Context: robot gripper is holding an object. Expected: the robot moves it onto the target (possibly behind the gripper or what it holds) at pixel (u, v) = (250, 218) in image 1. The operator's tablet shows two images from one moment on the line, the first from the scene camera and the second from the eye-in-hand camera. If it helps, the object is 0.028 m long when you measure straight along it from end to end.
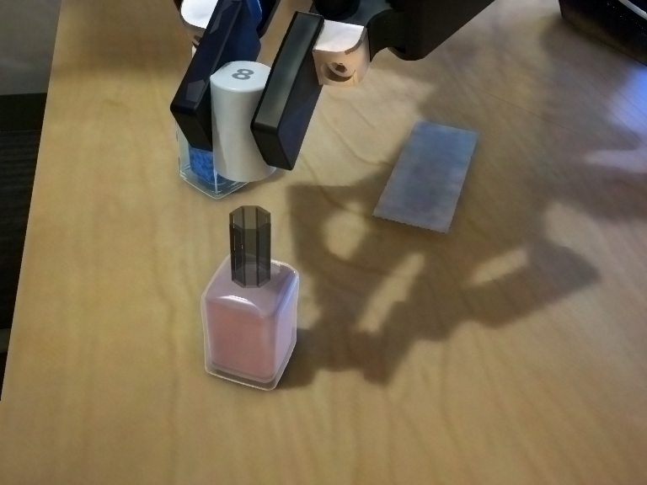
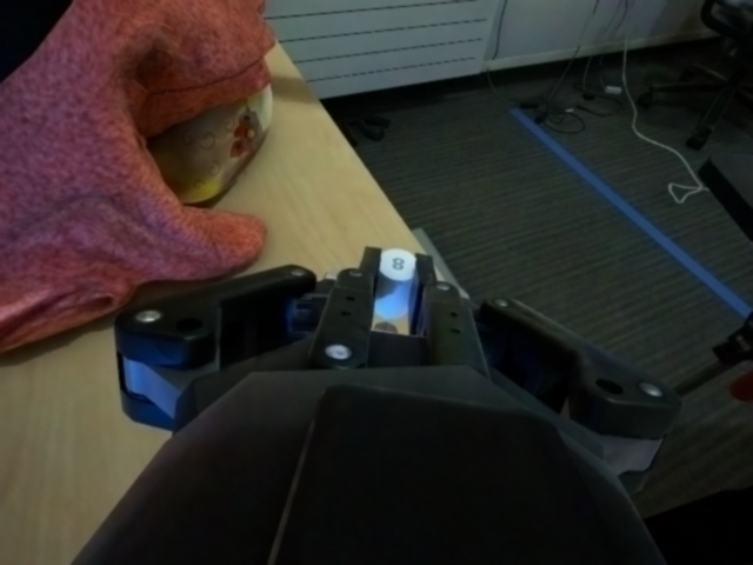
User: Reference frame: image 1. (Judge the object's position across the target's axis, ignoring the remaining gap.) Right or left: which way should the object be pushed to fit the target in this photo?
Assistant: It should be pushed to the right.

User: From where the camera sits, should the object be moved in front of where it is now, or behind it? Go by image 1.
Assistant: behind
